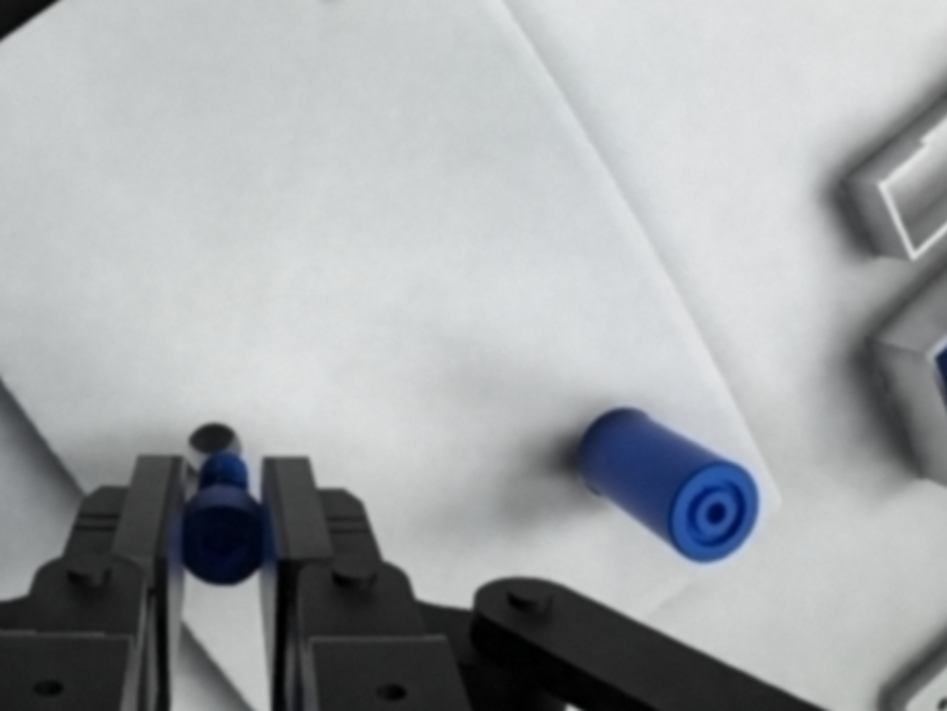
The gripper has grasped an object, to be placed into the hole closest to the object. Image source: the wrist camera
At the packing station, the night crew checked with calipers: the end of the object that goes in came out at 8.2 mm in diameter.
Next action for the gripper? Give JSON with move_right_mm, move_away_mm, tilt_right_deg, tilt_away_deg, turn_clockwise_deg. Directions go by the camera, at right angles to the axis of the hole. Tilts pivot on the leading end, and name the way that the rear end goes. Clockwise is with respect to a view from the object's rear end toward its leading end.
{"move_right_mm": -0.8, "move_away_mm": -3.8, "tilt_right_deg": 4, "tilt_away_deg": -4, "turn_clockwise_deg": 0}
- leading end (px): (223, 475)
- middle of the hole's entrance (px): (213, 449)
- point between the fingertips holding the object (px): (222, 536)
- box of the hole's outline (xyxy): [186, 423, 240, 475]
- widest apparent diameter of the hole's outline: 54 px
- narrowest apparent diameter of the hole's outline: 51 px
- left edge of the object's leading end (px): (199, 479)
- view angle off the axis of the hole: 14.9°
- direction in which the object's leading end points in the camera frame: [-0.01, -0.22, 0.98]
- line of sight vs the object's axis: 20.7°
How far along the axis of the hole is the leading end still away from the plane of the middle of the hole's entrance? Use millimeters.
Can't tell exactly from nearly end-on: probably 0 to 14 mm. A look from the side would settle it.
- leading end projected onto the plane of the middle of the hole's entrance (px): (222, 470)
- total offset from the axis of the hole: 3.9 mm
